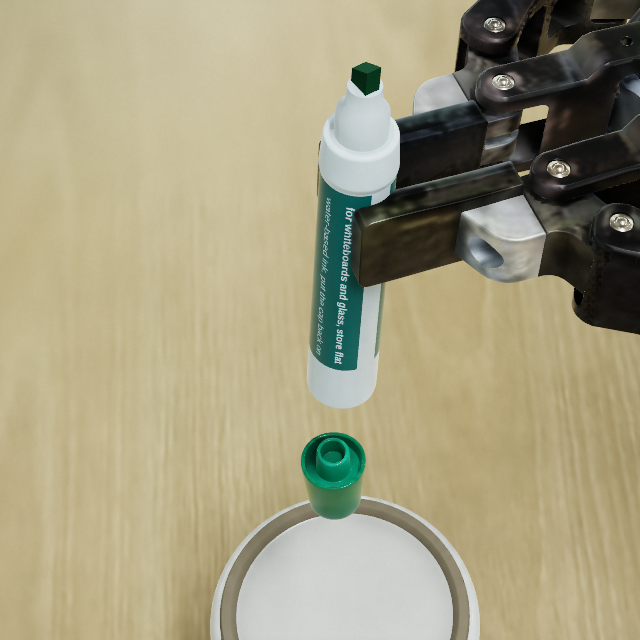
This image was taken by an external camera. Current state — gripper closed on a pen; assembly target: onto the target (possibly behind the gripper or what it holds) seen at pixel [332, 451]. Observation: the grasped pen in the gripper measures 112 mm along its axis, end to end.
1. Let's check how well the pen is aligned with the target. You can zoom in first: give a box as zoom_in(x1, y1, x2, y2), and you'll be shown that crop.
zoom_in(240, 300, 430, 490)
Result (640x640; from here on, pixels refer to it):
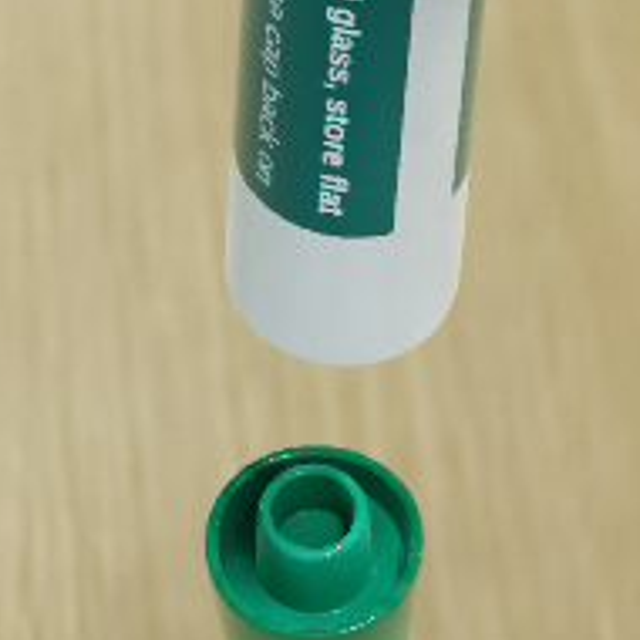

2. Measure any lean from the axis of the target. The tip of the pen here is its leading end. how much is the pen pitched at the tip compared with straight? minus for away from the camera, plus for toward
+2°

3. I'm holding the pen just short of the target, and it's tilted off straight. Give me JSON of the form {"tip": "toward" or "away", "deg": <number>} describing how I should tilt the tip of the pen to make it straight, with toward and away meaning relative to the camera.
{"tip": "away", "deg": 2}

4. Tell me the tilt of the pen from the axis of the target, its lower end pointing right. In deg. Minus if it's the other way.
-4

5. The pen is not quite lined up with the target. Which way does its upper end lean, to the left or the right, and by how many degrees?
To the right, 4°

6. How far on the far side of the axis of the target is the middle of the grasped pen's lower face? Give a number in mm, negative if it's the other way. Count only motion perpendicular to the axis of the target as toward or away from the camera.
1.1

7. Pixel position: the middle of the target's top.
[312, 510]

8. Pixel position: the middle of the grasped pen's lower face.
[341, 271]

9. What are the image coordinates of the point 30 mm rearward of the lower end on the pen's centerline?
[360, 42]

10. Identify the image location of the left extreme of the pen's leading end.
[224, 271]

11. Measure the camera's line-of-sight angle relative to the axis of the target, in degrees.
29°

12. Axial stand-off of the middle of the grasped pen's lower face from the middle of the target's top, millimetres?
36.0 mm

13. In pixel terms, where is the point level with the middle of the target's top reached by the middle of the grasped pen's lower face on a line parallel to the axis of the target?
[348, 497]
